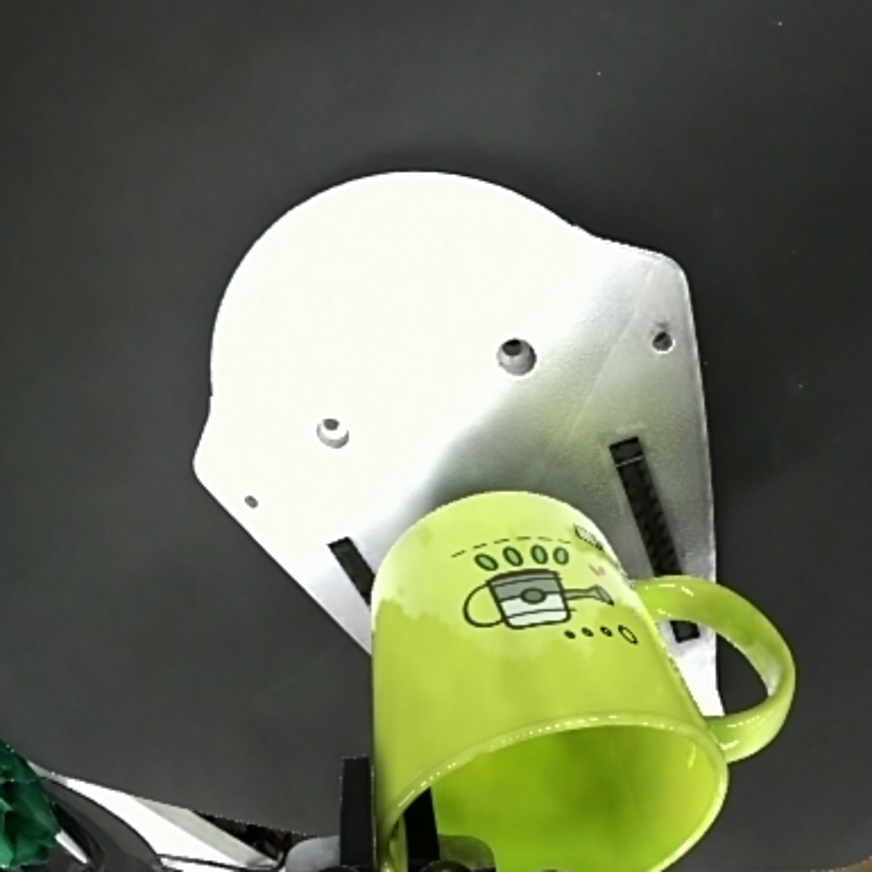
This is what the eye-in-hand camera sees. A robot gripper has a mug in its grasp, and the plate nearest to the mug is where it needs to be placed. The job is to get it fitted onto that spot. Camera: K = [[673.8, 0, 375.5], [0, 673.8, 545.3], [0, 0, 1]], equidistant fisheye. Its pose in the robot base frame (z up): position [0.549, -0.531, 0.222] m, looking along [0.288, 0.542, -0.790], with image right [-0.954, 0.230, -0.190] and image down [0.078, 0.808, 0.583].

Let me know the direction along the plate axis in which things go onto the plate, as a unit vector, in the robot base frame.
[0.00, 0.00, -1.00]

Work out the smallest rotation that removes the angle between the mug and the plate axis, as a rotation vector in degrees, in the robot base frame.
[-1, 13, 0]

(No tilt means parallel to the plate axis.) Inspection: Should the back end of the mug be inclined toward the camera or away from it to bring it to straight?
The back end should be inclined 3.6° away from the camera.

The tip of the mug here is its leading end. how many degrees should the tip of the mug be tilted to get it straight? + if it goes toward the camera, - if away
+3.6°

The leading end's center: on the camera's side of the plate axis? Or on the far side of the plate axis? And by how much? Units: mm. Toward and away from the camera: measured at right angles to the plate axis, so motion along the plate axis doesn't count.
camera's side, 1.5 mm

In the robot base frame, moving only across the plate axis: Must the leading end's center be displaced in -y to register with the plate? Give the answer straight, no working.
no

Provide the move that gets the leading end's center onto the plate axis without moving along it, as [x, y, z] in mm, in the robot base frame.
[-0.8, 1.7, 0.0]

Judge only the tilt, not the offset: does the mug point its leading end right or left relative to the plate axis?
left

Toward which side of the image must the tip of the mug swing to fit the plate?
Right
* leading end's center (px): x=495, y=597
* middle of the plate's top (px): x=501, y=552
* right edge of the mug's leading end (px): x=609, y=590
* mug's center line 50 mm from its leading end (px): x=524, y=703
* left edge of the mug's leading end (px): x=373, y=604
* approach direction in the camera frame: [0.19, -0.58, 0.79]
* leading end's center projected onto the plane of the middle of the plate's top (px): x=498, y=549
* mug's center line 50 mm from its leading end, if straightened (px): x=484, y=710
